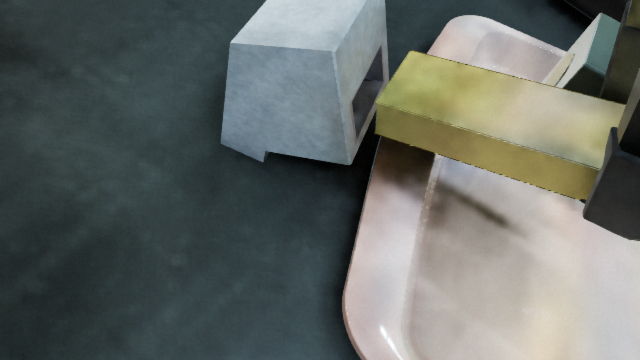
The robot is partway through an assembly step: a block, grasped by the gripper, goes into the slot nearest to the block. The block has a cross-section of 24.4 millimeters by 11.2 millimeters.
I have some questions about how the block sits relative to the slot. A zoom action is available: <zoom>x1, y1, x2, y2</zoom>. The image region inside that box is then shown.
<zoom>280, 0, 640, 360</zoom>
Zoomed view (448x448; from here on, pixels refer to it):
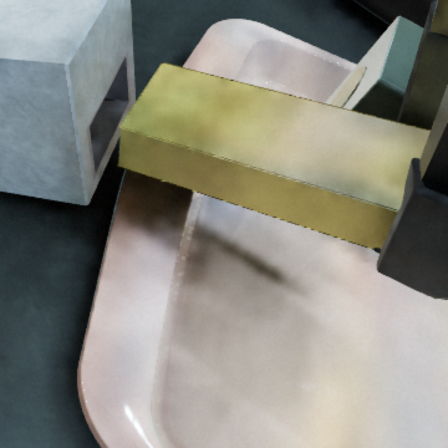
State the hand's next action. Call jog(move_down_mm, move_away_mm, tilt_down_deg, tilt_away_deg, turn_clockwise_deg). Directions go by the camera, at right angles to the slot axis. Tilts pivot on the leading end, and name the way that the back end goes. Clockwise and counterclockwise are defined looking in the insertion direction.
jog(0.7, -2.1, -9, 1, 0)
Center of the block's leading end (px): [139, 113]
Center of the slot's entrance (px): [111, 113]
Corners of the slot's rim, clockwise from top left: [126, 55], [128, 101], [95, 173], [89, 127]
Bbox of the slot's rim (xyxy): [89, 55, 128, 173]
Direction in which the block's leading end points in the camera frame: [-0.88, -0.33, 0.33]
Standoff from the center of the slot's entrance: 6 mm
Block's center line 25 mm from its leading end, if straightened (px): [259, 126]
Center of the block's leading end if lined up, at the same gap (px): [137, 116]
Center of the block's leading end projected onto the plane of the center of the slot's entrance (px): [114, 110]
